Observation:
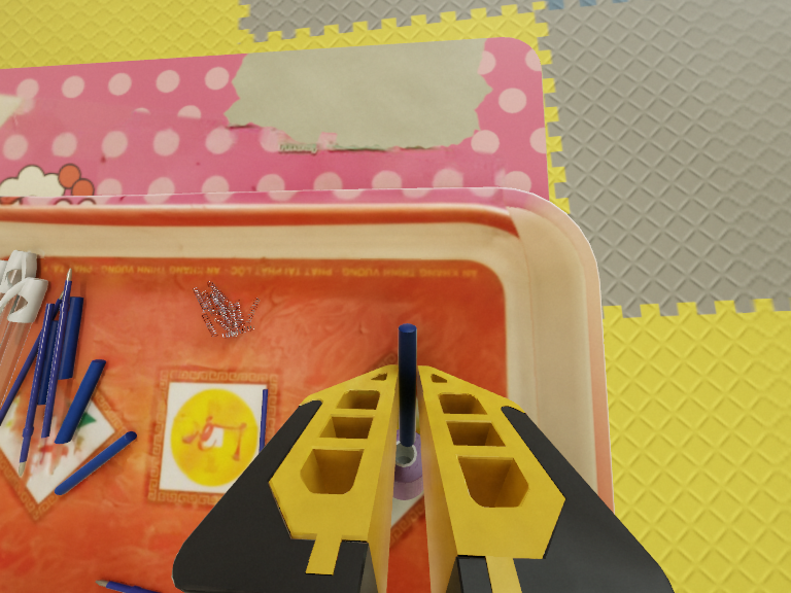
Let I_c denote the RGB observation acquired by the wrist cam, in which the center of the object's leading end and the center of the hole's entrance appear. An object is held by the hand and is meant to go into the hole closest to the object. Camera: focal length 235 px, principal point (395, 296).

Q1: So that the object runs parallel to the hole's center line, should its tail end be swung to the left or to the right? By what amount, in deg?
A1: 0°
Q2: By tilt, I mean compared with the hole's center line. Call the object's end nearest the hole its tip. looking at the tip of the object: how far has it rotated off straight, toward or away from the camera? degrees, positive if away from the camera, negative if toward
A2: -5°
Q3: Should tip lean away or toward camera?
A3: away
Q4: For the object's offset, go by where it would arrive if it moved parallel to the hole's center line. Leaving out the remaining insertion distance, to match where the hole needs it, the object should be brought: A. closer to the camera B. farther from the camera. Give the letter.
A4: B
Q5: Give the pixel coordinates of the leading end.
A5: (407, 440)
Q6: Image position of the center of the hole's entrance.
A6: (403, 452)
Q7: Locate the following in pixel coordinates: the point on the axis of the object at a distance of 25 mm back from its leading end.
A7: (407, 394)
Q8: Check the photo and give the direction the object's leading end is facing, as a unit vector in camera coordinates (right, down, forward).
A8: [0.02, 0.94, 0.35]
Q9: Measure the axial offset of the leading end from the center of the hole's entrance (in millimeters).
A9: 13.3
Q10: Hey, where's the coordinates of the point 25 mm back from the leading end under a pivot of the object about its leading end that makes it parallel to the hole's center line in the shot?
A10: (407, 399)
